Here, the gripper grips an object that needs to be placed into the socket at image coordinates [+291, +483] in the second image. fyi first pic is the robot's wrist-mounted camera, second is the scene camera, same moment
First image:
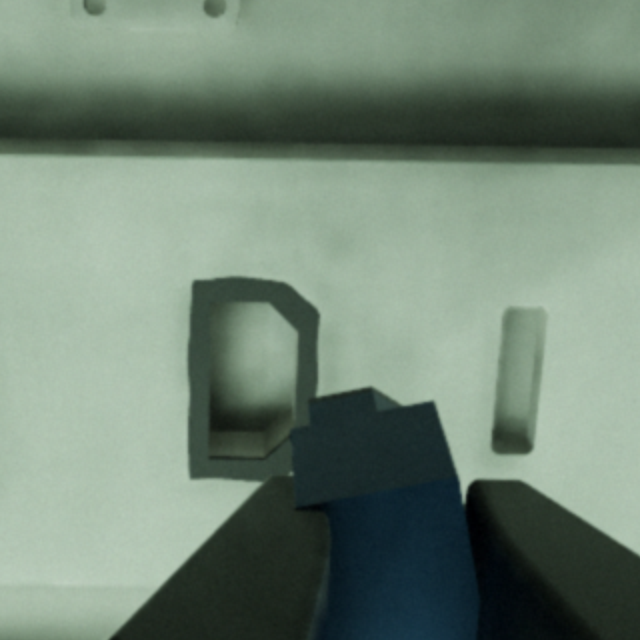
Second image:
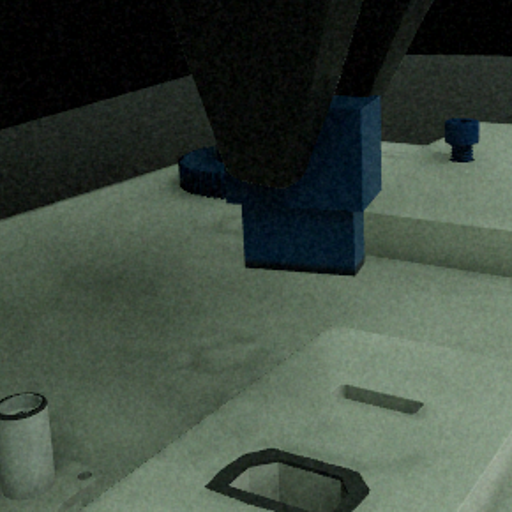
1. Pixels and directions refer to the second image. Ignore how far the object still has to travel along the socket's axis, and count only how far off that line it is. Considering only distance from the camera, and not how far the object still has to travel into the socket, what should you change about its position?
Move it closer to the camera
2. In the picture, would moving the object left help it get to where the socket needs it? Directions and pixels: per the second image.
Yes
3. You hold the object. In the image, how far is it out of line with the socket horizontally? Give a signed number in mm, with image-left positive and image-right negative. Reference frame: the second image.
-4 mm
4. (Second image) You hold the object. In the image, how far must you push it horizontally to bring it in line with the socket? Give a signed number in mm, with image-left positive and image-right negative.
+4 mm
